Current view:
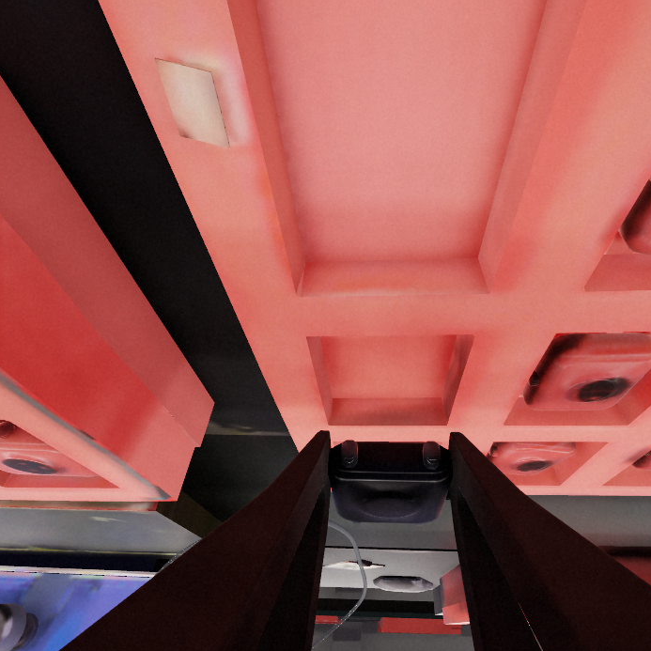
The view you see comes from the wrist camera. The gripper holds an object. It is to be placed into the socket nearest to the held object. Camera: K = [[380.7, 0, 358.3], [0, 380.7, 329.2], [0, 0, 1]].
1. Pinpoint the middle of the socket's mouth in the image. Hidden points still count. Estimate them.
x=387, y=388
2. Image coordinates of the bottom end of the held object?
x=388, y=472
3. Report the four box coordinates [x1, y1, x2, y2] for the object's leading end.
[326, 438, 454, 499]
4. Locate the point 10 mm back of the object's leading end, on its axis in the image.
x=389, y=506
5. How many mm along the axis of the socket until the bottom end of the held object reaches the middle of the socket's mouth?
27.5 mm
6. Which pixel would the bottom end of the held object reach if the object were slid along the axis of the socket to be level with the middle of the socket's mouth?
x=386, y=393
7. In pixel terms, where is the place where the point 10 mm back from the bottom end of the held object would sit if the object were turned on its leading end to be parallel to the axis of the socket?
x=389, y=507
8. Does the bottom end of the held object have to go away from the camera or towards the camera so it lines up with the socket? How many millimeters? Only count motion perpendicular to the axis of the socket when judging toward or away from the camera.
Towards, 3.8 mm
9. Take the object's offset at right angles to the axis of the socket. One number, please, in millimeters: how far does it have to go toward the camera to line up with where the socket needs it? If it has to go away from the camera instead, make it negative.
+3.8 mm
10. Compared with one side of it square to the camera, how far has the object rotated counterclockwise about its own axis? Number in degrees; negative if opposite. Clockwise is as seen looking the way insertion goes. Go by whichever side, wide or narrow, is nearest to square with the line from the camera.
-1.4
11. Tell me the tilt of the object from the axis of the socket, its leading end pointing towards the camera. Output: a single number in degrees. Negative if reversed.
-5.6
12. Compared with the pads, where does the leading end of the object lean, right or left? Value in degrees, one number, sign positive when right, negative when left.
0.0
